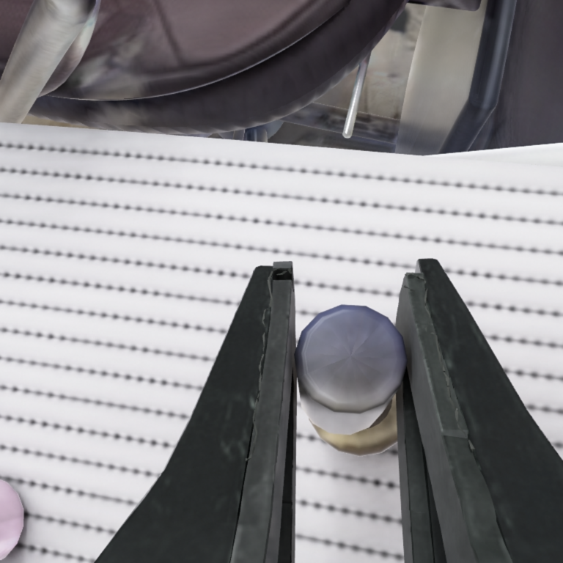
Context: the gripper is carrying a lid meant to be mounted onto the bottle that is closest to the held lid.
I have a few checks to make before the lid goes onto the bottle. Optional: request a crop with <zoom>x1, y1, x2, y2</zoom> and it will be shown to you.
<zoom>250, 290, 420, 460</zoom>
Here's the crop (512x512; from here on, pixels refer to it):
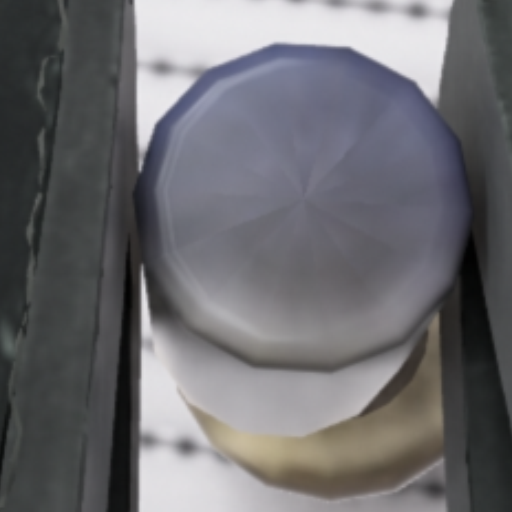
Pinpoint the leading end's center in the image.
(279, 305)
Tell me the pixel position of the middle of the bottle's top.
(330, 319)
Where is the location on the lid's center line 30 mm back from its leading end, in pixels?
(296, 230)
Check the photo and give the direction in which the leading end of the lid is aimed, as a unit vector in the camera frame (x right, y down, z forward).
[0.07, 0.28, 0.96]
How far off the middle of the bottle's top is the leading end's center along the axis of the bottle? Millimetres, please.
Hard to tell when looking along the axis: probably 0 to 13 mm. A look from the side would settle it.
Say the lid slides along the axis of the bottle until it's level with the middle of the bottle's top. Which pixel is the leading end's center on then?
(280, 306)
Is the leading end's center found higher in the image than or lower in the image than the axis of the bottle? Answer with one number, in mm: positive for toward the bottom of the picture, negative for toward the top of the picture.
-0.8
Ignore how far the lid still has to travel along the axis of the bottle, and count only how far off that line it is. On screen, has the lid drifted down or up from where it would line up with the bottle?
Up
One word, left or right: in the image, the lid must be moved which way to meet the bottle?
right
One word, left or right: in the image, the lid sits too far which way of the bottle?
left
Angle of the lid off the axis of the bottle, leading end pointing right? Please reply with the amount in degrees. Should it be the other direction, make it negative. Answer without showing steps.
-5
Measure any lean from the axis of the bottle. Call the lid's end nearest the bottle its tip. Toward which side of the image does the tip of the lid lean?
Left
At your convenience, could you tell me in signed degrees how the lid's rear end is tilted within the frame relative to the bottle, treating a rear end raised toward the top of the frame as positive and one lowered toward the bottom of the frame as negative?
+4°
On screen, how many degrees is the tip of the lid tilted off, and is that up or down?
4°, down
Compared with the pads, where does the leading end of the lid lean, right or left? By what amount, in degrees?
0°
